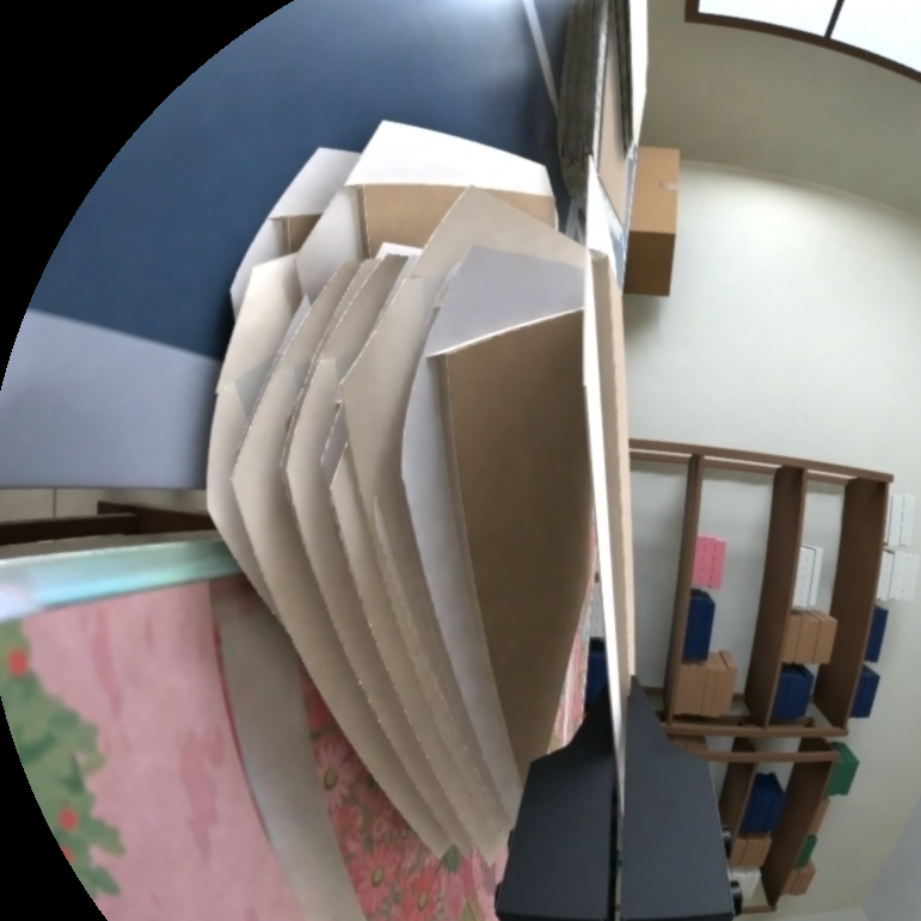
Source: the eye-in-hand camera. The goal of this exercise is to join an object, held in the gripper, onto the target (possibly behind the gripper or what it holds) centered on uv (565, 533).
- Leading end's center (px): [622, 534]
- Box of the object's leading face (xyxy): [552, 48, 629, 907]
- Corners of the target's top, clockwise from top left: [447, 350], [600, 303], [591, 573], [533, 821]
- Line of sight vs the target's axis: 80 degrees
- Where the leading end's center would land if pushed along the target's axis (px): [558, 527]
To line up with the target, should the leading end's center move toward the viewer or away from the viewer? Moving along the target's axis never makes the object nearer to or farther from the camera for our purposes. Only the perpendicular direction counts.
Away
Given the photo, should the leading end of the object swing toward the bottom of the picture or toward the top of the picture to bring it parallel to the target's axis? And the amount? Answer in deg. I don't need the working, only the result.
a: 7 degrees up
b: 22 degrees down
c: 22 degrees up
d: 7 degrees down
a
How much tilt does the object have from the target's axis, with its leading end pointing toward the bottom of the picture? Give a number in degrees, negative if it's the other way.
7
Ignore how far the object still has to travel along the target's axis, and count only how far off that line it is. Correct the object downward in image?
Yes
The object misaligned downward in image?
No
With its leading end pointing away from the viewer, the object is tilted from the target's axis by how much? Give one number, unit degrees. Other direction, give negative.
-1
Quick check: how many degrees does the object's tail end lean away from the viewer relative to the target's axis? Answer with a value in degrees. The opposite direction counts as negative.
1
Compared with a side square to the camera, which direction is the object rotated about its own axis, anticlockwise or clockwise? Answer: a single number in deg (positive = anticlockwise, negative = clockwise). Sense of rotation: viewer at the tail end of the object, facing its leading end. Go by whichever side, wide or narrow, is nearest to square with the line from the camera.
30
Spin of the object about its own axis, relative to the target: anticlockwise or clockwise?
Clockwise
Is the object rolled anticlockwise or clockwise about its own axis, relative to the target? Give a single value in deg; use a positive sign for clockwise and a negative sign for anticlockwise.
2
